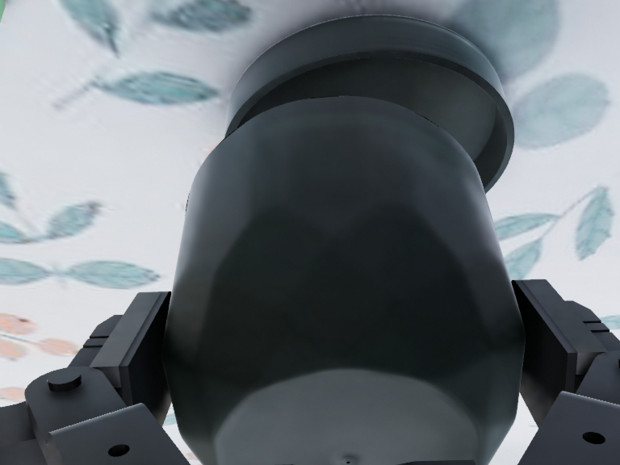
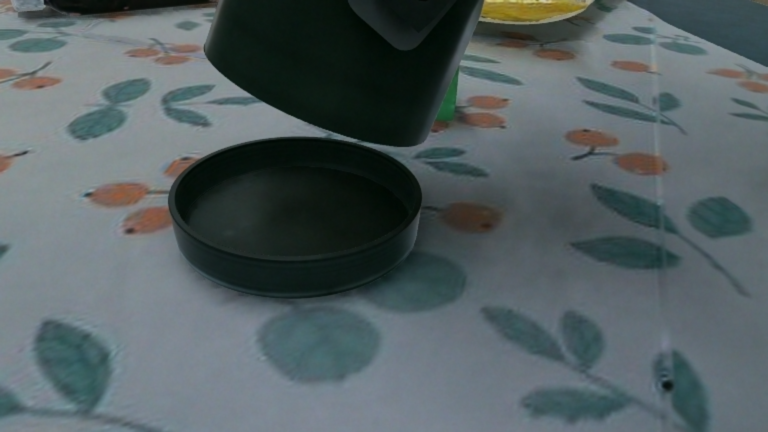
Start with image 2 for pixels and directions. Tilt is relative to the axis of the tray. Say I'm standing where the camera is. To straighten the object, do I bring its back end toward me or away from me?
Toward

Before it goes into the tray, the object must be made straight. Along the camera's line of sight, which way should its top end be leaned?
Toward the camera

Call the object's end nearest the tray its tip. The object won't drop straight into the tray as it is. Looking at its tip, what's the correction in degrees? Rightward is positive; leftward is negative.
+21°

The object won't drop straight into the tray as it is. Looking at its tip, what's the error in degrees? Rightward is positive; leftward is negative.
-21°

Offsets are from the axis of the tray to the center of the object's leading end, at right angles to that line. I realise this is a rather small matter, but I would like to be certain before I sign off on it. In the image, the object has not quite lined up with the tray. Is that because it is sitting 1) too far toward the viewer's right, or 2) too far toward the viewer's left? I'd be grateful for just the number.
1

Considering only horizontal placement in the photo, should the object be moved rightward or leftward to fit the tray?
It should be moved leftward.

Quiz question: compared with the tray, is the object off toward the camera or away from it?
Away from it

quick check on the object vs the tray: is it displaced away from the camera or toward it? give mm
away from the camera, 11.3 mm
